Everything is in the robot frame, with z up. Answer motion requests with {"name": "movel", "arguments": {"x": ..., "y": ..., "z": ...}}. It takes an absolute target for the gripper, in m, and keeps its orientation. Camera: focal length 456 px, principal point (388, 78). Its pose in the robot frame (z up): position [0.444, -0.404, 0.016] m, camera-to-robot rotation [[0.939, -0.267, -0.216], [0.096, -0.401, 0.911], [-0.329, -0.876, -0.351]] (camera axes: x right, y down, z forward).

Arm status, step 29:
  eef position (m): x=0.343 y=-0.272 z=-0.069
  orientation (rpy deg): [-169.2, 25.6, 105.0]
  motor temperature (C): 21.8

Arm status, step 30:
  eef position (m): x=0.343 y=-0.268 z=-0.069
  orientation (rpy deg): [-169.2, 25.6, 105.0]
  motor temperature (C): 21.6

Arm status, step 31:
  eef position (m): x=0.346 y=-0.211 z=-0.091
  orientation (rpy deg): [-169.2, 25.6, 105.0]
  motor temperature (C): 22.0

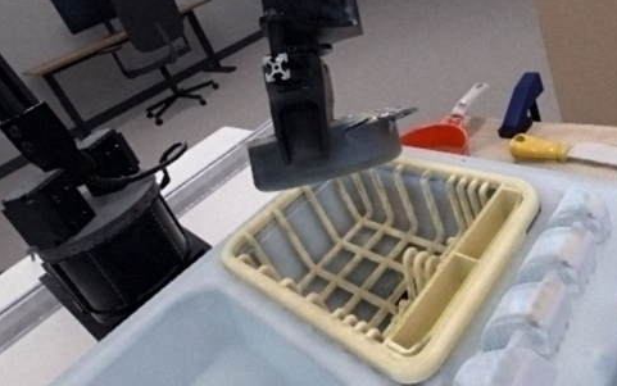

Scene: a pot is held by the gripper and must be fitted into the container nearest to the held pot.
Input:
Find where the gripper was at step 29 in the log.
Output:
x=0.343 y=-0.272 z=-0.069

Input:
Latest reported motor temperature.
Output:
22.0 C

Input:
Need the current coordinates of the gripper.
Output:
x=0.346 y=-0.211 z=-0.091
